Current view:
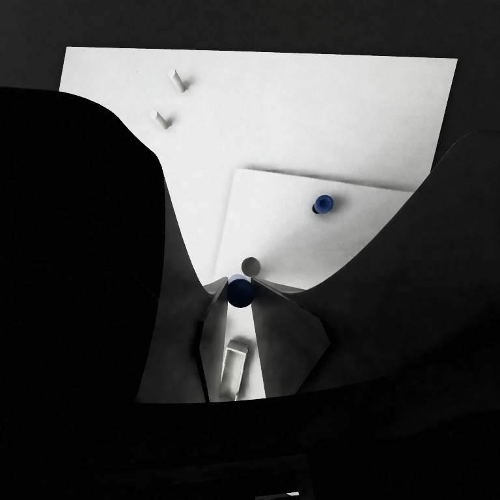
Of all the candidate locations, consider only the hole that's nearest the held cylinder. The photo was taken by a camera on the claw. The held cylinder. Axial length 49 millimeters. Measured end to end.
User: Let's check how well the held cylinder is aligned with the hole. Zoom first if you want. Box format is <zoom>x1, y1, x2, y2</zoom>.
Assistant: <zoom>170, 220, 280, 330</zoom>
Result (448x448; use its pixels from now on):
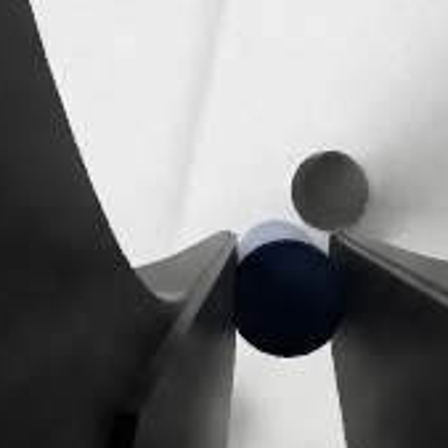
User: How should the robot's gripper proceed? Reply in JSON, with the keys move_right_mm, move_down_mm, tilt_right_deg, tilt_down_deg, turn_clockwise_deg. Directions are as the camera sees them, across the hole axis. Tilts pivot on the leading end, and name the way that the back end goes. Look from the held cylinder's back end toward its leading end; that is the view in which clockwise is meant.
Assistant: {"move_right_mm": 8.2, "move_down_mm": -12.6, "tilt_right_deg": -16, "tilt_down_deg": 4, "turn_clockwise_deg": 0}
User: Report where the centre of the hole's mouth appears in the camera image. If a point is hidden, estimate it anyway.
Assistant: (329, 191)
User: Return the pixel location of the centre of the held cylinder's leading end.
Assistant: (276, 260)
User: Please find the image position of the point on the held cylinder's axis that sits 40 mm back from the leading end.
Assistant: (285, 289)
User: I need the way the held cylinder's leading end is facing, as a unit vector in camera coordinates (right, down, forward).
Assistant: [-0.09, 0.07, 0.99]
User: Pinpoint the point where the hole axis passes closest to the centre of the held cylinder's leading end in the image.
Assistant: (318, 196)
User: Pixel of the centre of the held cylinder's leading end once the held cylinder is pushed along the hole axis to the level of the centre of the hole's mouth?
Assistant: (291, 250)
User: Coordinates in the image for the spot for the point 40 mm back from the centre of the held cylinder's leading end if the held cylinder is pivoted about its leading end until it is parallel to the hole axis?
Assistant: (209, 306)
